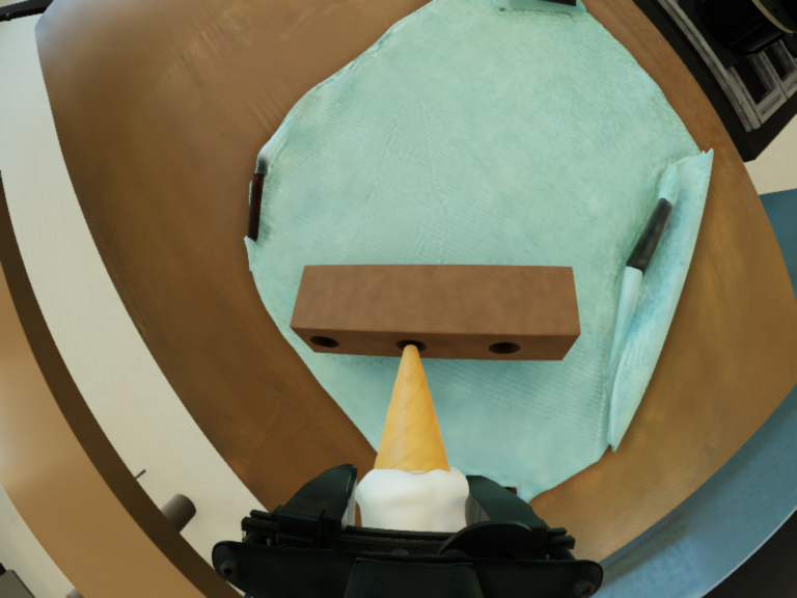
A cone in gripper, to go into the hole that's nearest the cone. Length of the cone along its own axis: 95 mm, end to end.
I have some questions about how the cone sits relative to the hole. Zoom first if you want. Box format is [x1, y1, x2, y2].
[340, 300, 510, 470]
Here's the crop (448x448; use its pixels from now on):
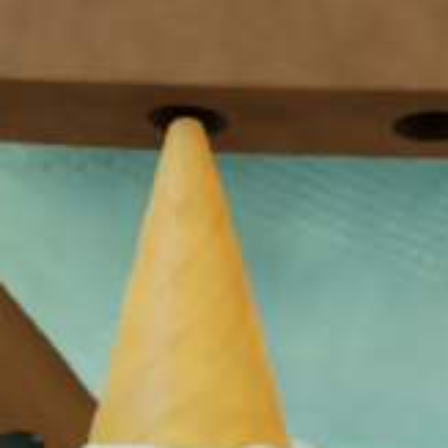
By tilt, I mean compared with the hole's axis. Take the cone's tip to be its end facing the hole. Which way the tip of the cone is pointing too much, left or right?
It points too much to the left.
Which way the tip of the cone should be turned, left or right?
It should be turned to the right.
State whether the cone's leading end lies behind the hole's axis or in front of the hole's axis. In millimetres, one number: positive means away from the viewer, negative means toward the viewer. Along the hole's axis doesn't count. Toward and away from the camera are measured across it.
-8
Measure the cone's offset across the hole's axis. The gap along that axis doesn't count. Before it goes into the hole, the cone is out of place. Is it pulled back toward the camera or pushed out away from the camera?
Pulled back
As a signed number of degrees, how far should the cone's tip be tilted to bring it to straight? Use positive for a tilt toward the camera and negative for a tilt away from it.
+3°
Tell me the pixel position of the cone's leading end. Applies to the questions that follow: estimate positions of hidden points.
[186, 119]
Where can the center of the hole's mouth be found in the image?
[187, 120]
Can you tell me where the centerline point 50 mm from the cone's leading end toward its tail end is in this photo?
[189, 433]
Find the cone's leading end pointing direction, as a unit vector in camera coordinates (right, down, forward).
[0.00, -0.86, 0.51]
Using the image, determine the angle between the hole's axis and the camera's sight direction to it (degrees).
70°
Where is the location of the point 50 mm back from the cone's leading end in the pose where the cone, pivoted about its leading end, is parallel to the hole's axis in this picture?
[154, 433]
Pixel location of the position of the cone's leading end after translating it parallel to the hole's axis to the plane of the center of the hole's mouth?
[187, 104]
